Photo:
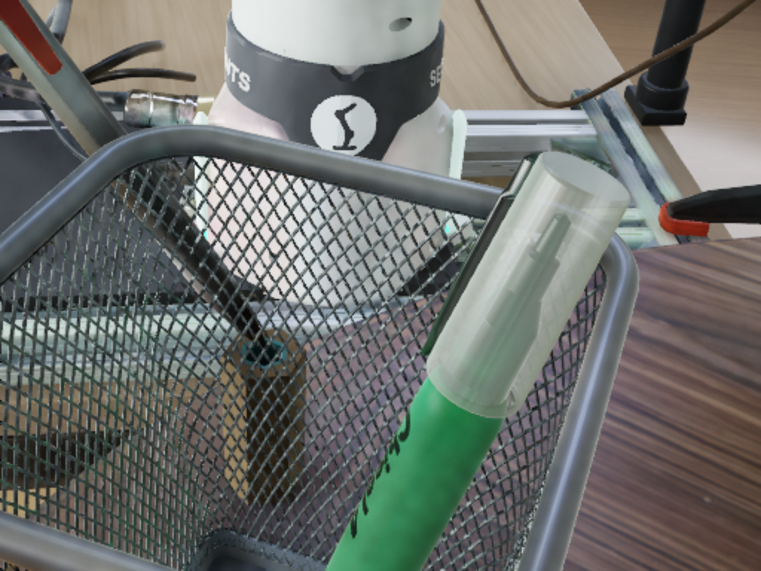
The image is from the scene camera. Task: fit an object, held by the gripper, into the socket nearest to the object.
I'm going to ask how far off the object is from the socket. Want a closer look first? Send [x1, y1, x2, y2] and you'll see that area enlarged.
[200, 240, 360, 400]
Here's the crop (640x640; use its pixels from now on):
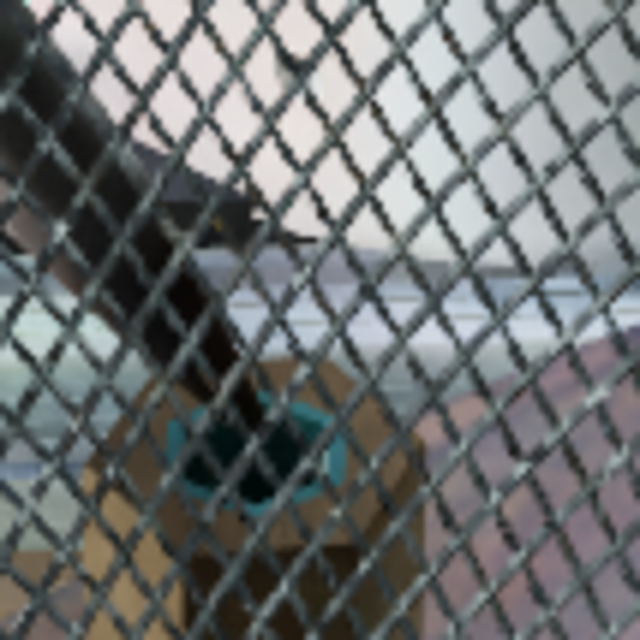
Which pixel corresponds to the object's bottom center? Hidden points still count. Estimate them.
(259, 433)
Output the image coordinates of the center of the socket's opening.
(255, 452)
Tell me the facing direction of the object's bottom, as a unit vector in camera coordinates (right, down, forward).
[0.42, 0.67, 0.61]
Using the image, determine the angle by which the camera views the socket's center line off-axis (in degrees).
49°
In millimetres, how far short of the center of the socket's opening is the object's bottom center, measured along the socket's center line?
1.7 mm
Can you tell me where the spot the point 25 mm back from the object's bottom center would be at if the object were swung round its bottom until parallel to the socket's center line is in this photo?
(258, 91)
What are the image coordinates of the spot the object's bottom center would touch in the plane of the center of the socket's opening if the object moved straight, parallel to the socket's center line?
(260, 455)
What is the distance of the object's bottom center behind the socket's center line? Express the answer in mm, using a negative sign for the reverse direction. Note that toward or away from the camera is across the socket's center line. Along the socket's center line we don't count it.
-0.3
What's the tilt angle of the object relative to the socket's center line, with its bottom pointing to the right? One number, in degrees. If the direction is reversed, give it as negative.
+29
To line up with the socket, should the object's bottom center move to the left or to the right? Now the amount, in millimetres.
Left, 0.3 mm
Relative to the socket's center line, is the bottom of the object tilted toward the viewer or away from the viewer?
Away
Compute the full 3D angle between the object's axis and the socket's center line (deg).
29°
